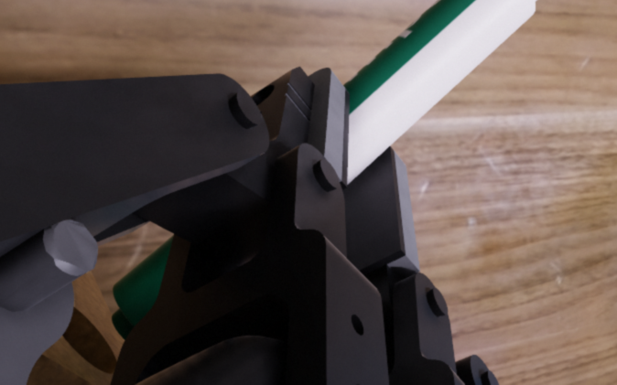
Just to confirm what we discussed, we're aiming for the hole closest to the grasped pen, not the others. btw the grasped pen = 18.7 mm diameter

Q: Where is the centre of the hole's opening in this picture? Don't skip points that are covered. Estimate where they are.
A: (82, 334)

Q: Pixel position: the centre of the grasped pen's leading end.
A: (127, 332)

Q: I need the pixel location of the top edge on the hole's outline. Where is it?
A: (49, 296)

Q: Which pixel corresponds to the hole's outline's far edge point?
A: (94, 325)

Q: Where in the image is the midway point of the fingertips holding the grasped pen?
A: (328, 153)

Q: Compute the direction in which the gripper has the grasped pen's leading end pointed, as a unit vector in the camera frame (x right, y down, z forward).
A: [-0.74, 0.67, -0.07]

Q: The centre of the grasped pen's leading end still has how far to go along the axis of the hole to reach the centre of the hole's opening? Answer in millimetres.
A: 7 mm

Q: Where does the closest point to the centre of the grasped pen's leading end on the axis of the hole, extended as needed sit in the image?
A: (109, 312)

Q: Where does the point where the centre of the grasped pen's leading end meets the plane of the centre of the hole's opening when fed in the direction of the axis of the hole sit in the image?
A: (102, 354)

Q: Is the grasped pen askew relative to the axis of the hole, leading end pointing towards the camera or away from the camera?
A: away

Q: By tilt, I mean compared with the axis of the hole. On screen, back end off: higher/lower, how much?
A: Higher, 2°

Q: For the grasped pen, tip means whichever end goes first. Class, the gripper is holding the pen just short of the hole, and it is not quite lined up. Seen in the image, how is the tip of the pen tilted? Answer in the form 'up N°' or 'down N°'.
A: down 2°

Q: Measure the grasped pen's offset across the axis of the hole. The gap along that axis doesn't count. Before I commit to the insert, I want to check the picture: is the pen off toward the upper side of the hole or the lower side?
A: It's off toward the lower side in the picture.

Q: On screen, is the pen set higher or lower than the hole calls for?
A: lower

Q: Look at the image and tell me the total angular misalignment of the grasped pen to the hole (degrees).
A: 5°
